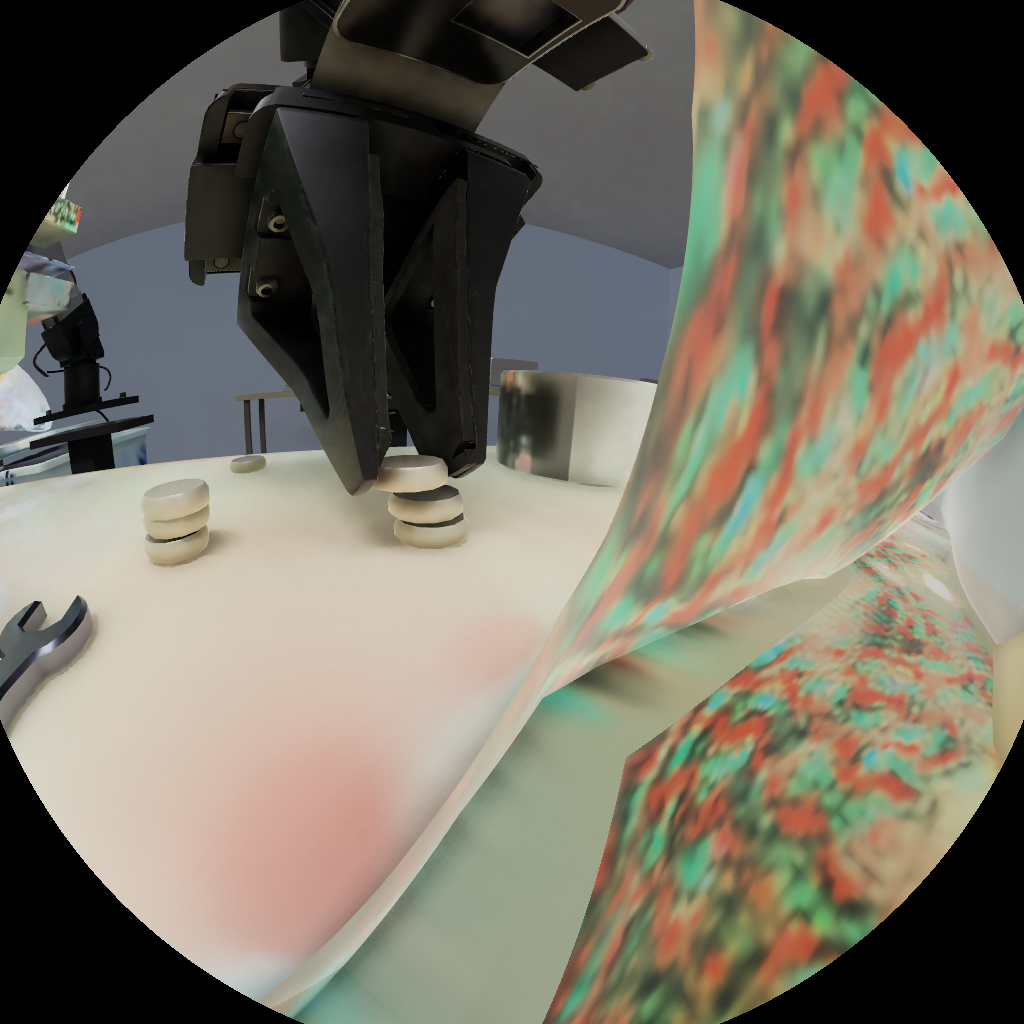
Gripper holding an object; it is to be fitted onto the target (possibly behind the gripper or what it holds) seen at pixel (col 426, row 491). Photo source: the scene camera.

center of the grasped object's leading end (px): [408, 483]
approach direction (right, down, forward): [-0.07, 0.95, 0.32]
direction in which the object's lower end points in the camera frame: [-0.05, 0.95, 0.30]
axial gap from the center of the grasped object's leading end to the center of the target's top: 2.9 mm
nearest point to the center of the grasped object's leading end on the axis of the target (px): [426, 478]
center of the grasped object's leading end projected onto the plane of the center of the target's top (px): [408, 496]

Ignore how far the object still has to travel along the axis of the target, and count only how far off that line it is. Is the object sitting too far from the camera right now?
No
